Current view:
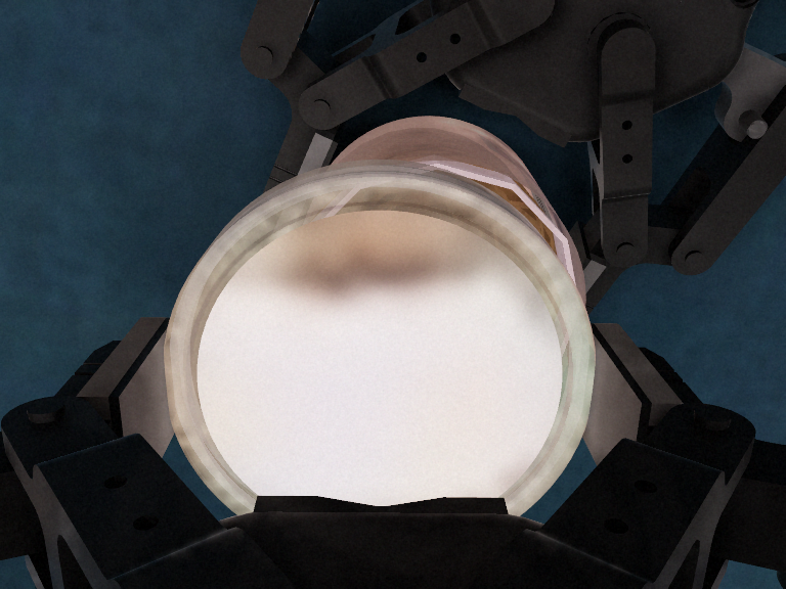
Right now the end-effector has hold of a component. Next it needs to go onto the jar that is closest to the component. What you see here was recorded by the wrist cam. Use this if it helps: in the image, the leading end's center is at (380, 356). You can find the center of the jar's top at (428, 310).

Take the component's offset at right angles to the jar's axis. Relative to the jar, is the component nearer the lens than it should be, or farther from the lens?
Nearer

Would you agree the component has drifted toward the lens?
Yes

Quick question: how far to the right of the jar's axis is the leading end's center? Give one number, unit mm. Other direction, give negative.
-12

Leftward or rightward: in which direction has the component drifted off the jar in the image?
Leftward

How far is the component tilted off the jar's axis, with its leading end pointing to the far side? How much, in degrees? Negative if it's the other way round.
1

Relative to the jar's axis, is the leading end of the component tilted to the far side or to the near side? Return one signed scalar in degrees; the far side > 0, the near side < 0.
1

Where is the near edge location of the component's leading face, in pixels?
(357, 160)

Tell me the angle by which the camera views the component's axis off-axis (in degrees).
26 deg

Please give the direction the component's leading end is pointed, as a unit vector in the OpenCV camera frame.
[-0.02, -0.35, 0.94]

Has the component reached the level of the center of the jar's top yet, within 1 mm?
No

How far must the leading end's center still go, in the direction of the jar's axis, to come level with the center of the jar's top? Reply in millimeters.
34 mm

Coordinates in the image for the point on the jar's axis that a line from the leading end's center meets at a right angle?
(439, 373)

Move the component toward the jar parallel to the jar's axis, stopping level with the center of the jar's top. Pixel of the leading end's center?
(379, 296)

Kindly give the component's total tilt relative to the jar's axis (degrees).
1 deg
